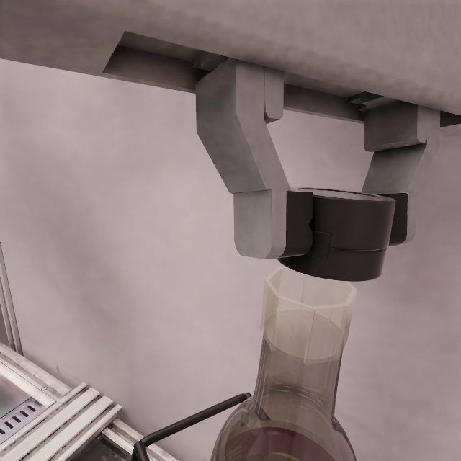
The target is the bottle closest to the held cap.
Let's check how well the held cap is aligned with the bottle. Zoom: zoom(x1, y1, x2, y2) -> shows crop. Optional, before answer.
zoom(250, 160, 430, 340)
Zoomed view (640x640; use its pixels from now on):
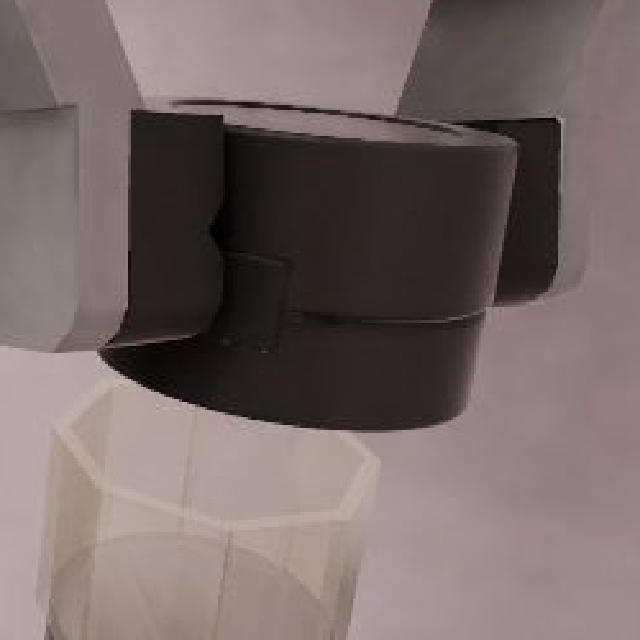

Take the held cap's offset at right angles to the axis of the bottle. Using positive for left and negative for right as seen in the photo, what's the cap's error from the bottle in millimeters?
-4.3 mm

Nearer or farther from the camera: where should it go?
nearer

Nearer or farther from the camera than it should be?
farther

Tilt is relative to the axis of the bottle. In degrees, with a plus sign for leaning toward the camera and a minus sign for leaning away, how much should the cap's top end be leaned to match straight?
+8°

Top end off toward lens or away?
away
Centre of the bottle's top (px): [214, 442]
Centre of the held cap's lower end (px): [274, 368]
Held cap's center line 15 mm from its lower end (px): [298, 207]
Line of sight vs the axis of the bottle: 62 degrees
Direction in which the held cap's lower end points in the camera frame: [-0.08, 0.97, 0.21]
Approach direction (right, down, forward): [-0.05, 0.94, 0.35]
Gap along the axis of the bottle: 6.2 mm
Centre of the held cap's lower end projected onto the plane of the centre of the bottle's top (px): [265, 428]
